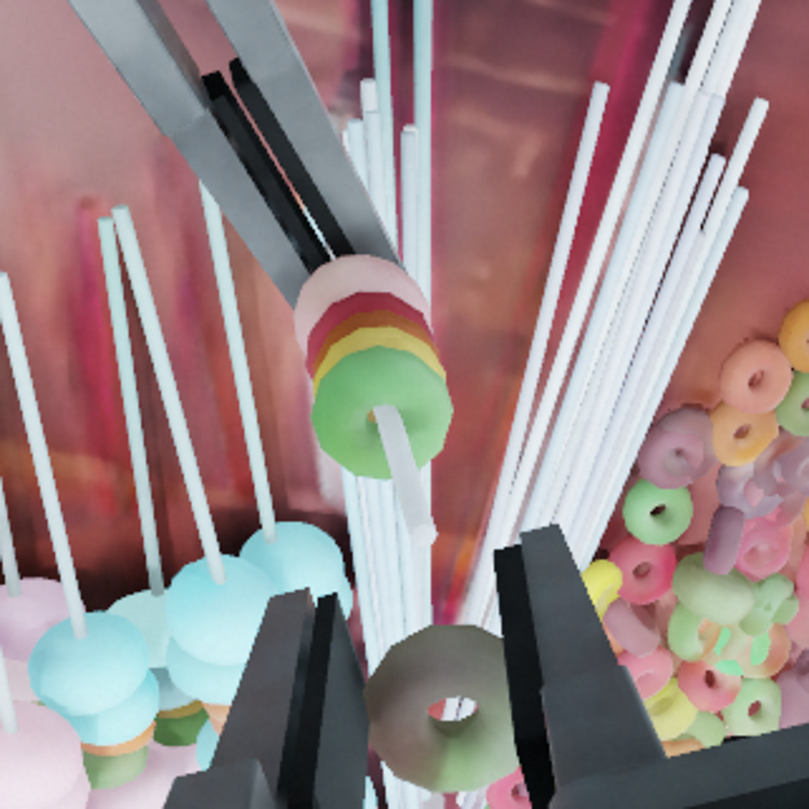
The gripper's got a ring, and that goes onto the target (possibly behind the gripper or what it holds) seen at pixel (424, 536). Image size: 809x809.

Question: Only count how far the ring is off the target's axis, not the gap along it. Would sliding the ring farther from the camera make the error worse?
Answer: Yes
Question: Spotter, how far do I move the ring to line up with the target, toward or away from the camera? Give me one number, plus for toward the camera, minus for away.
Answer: +1.2 mm
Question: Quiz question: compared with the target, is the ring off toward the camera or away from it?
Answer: Away from it
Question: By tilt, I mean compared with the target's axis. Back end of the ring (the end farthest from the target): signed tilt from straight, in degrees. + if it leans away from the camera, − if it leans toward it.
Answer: -3°
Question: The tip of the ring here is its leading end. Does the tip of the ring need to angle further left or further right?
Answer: Further left
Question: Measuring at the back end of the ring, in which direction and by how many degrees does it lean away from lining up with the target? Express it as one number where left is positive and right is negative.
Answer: +6°
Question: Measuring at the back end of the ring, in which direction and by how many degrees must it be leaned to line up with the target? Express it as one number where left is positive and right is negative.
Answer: -6°
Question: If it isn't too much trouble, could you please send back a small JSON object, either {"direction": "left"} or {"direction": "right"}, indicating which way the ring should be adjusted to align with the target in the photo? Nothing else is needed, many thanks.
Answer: {"direction": "right"}
